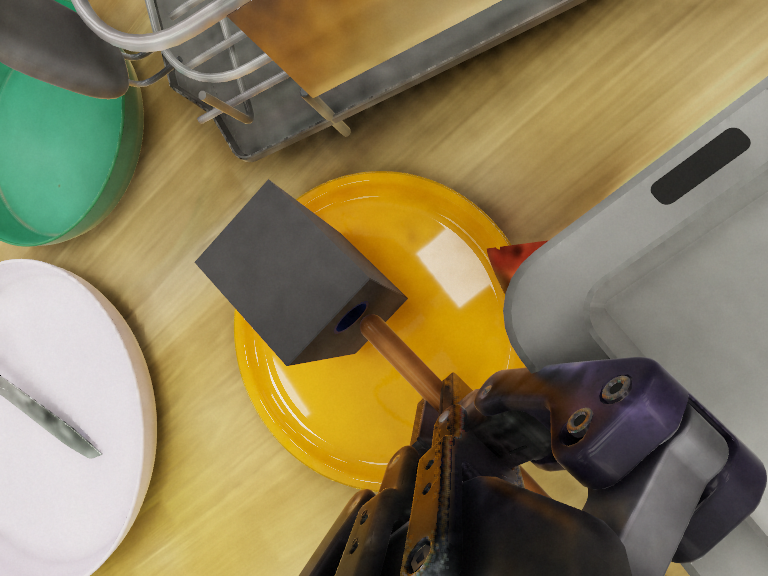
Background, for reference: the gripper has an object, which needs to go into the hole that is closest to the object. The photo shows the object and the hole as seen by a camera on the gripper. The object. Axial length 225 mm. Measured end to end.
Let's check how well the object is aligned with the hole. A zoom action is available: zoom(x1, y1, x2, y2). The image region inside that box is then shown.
zoom(310, 260, 440, 390)
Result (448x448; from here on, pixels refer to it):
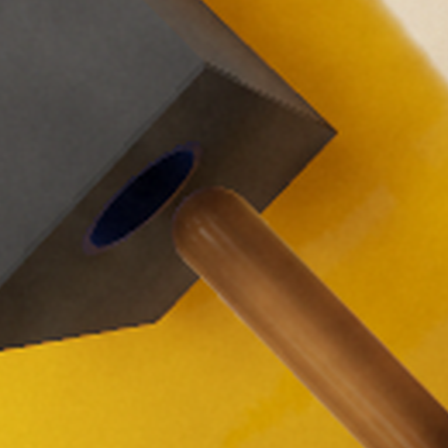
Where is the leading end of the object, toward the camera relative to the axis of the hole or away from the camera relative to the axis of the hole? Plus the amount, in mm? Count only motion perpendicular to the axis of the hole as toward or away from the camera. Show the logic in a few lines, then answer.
Leading end at (184,198), hole at (143,198)
Gap along the axis ≈ 2.4 mm
Pushed straight in, it lands at (171,185)
Its miss has a component of 9.6 px away from the camera
Scale that way ≈ 1.9 px/mm
Offset = 9.6 / 1.9 = 5.1 mm
So: Away, 5.1 mm
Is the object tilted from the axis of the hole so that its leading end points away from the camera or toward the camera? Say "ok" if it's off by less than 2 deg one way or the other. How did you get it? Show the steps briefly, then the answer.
If it were straight, the object would be seen about 78° from end-on
It's seen about 85° from end-on
Its rear end leans 85 - 78 = 7° away from the camera, so its leading end points toward the camera
So: Toward
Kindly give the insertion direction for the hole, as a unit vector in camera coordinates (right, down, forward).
[-0.70, -0.68, 0.23]
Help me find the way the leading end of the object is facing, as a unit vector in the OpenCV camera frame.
[-0.70, -0.71, 0.10]
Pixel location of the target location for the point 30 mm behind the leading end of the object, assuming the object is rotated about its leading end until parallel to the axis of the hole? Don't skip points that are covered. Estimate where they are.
(360,377)
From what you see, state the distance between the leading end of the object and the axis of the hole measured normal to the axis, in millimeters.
6.1 mm
